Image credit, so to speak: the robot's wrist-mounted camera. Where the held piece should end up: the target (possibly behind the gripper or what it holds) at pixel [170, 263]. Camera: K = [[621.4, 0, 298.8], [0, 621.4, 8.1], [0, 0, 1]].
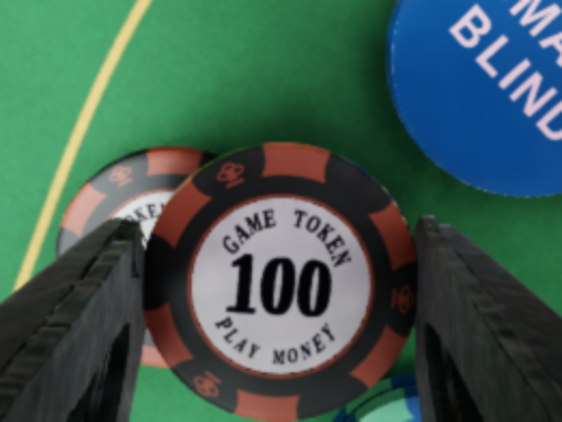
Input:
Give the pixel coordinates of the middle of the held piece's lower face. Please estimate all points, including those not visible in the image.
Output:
[281, 275]

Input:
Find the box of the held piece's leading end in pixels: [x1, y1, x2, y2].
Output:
[144, 141, 416, 408]

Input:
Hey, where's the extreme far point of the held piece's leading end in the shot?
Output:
[254, 406]

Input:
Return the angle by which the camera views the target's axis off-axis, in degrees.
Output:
31°

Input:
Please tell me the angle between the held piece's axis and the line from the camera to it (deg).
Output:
25°

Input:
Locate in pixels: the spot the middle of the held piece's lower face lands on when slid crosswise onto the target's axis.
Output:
[150, 318]

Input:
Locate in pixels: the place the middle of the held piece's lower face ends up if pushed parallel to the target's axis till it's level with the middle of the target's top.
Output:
[282, 227]

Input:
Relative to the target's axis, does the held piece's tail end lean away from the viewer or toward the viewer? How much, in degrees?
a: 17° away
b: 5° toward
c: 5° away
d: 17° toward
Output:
b

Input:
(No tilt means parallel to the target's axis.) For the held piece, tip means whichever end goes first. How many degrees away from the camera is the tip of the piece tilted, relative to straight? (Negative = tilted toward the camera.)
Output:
5°

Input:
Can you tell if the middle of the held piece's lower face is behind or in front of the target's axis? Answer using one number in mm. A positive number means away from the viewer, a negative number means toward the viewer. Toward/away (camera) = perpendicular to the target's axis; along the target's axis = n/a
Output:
-10

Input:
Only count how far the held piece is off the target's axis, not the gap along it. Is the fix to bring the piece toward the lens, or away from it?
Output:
Away from the lens, 10 mm.
